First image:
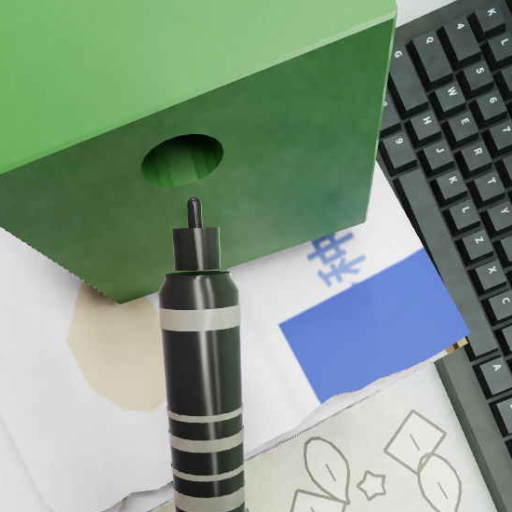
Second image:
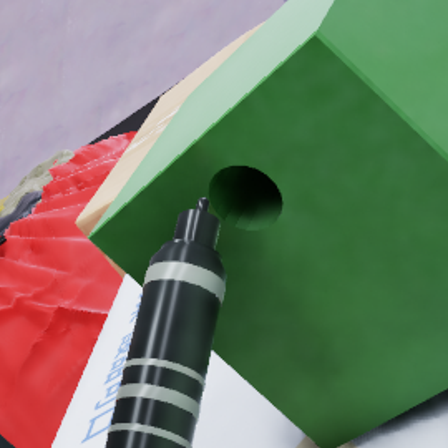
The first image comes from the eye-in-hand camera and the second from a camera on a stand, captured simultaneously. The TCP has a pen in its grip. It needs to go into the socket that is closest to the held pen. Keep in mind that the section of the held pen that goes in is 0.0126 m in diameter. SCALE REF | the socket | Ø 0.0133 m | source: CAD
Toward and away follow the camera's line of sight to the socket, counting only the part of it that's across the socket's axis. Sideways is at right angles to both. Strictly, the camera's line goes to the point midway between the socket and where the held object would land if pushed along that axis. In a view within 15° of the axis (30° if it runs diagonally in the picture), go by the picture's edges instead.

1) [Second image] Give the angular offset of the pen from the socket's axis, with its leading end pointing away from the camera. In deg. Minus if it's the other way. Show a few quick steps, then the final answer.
If it were straight, the pen would be seen about 39° from end-on
It's seen about 62° from end-on
Its rear end leans 62 - 39 = 23° away from the camera, so its leading end points towards the camera
Answer: -23

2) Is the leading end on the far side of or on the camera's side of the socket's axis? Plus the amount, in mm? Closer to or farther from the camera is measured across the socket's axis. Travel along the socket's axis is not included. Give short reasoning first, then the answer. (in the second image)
The second image: leading end at (204, 197), socket at (245, 198)
The first image: leading end at (193, 196), socket at (182, 162)
Let g be the gap along the axis, d the offset away from the second image's camera, and s the offset to the right in the second image
s ≈ -6.0 mm
In the second image it looks 3.1 mm out along the axis: 0.61 g + 0.79 d + 0.02 s = 3.1
In the first image it looks 4.6 mm out along the axis: 0.86 g + 0.21 d + 0.46 s = 4.6
Solving: g = 9.3 mm, d = -3.1 mm
Answer: Camera's side, 3.1 mm
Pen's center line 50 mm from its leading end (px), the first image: (210, 506)
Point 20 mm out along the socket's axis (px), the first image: (214, 284)
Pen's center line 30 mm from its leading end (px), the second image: (166, 368)
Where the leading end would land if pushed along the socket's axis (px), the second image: (221, 168)
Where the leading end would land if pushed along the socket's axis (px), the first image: (177, 136)
